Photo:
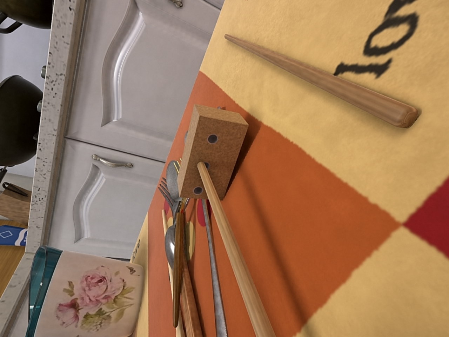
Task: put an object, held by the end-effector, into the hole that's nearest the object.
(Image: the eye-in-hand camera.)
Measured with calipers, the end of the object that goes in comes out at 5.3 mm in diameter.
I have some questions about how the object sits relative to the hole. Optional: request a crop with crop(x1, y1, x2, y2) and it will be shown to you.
crop(150, 130, 250, 230)
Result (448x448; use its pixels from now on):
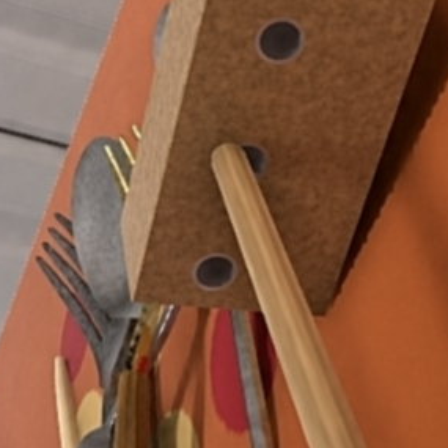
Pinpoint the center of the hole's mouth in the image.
(245, 163)
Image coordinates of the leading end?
(226, 154)
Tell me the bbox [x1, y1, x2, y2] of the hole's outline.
[225, 145, 265, 180]
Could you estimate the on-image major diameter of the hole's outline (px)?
41 px
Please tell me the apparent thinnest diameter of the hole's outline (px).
34 px
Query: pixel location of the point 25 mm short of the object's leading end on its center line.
(268, 265)
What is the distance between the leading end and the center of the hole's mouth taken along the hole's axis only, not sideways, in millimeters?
0.6 mm
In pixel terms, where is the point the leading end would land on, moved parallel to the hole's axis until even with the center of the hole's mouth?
(225, 151)
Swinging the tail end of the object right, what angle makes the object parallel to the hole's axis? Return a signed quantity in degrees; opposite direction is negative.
-2
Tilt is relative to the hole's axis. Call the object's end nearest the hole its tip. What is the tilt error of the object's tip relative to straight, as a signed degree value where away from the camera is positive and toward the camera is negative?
-7°
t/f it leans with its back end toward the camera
false
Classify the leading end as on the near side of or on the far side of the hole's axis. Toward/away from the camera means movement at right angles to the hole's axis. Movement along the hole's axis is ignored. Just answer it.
near side
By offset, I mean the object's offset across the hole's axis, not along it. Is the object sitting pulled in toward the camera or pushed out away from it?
Pulled in toward the camera, 3.0 mm.
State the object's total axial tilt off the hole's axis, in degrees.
8°
